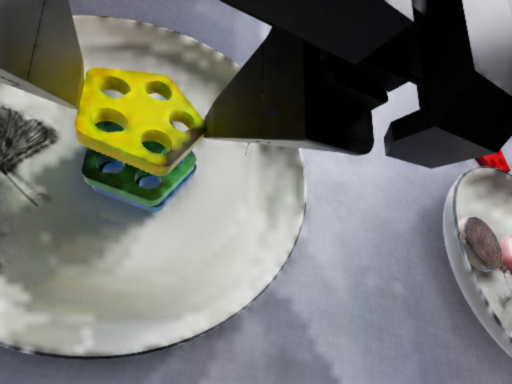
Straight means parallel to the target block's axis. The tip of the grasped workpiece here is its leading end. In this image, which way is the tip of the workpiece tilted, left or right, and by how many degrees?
Left, 8 degrees

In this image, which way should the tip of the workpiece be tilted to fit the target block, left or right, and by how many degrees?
Right, 8 degrees

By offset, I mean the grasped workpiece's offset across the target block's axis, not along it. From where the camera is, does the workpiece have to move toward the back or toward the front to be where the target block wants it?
front

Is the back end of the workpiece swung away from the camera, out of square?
Yes

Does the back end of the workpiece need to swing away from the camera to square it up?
No
